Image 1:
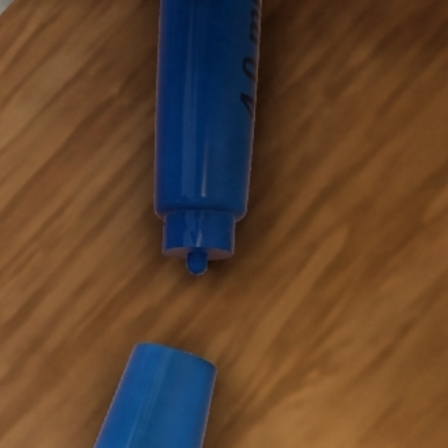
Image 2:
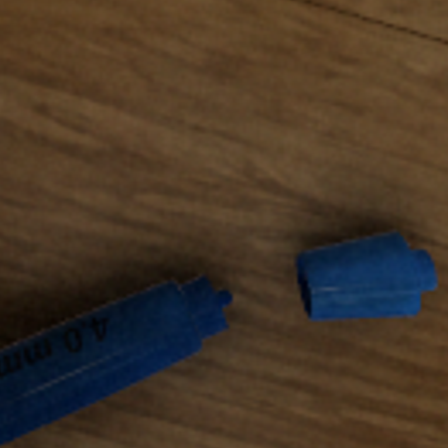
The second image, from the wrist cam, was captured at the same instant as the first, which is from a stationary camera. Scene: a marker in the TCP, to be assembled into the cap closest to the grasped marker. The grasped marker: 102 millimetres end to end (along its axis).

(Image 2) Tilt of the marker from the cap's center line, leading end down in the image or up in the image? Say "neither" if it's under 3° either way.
Up
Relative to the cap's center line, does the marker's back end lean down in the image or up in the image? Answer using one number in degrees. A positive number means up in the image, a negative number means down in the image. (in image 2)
-15
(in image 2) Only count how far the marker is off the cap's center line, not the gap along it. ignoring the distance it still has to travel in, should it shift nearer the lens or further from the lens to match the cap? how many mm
nearer the lens, 2.2 mm
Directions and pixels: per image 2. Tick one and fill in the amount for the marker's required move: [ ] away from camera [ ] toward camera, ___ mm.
Toward camera, 2.2 mm
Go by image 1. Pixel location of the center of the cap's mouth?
(175, 356)
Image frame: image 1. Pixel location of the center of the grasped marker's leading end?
(196, 274)
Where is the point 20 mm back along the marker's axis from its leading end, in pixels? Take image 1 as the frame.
(202, 163)
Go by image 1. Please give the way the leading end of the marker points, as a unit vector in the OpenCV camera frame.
[-0.07, 0.99, -0.09]
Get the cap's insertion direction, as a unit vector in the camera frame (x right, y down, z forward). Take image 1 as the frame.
[-0.31, 0.94, -0.17]
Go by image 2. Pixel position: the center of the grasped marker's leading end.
(231, 294)
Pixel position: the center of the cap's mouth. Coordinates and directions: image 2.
(303, 286)
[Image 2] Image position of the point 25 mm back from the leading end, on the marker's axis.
(127, 340)
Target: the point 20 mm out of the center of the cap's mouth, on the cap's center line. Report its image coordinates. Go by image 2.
(212, 298)
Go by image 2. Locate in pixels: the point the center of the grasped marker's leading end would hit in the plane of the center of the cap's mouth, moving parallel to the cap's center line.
(301, 284)
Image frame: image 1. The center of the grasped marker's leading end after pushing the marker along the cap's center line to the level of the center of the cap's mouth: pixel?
(171, 358)
